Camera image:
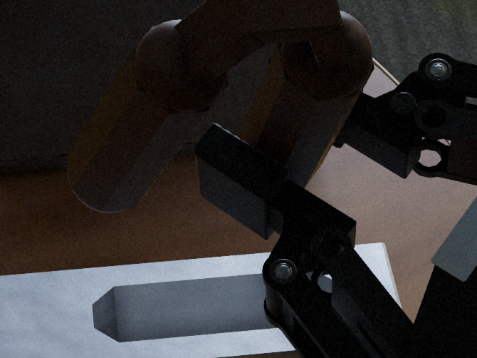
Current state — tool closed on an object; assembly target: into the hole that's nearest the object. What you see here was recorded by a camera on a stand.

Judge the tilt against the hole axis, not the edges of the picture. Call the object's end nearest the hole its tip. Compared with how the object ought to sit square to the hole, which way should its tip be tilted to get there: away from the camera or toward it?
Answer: Toward it

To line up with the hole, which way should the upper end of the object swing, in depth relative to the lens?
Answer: Away from the lens

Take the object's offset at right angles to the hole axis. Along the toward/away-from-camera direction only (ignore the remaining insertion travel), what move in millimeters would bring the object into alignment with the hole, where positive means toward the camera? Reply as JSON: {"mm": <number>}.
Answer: {"mm": 3.4}

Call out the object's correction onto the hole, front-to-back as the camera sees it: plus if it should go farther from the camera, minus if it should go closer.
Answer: -3.4 mm

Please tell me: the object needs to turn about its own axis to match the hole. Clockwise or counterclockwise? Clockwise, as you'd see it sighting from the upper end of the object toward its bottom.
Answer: clockwise

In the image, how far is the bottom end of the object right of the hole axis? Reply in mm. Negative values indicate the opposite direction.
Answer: -4.9

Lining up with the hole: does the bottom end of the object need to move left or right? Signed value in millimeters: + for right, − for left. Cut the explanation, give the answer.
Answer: +4.9

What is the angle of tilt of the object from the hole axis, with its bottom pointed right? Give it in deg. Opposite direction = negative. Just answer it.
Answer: -13

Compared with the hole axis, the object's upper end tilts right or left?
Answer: right

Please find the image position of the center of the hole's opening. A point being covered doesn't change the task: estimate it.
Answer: (217, 304)

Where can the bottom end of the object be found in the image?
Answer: (187, 176)

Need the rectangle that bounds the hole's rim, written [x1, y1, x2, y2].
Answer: [92, 269, 343, 341]

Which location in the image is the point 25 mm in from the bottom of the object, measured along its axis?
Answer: (214, 130)

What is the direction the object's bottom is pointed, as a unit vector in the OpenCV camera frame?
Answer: [-0.28, 0.29, 0.91]

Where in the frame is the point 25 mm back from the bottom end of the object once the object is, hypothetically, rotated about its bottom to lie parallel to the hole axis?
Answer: (182, 71)

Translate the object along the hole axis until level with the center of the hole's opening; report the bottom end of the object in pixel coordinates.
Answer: (193, 295)
